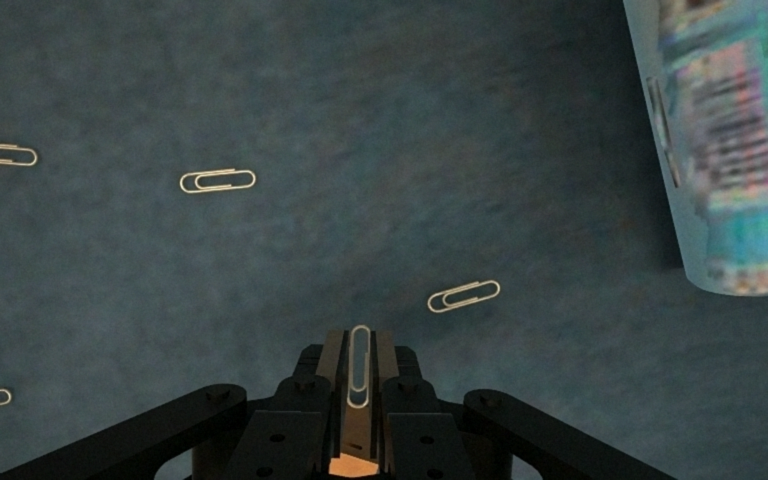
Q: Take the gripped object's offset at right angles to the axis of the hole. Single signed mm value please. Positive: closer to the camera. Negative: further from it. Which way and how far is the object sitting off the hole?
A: 5.3

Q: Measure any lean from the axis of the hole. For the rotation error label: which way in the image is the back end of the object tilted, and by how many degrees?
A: Left, 15.6°

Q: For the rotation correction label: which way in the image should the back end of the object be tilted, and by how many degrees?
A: Right, 15.6°

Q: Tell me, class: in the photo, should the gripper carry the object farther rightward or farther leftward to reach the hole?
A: It should carry it farther rightward.

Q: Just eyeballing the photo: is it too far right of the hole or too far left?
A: It's too far left.

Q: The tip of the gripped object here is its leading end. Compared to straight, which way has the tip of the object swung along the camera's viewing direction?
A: Away from the camera

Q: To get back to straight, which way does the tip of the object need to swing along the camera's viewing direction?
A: Toward the camera
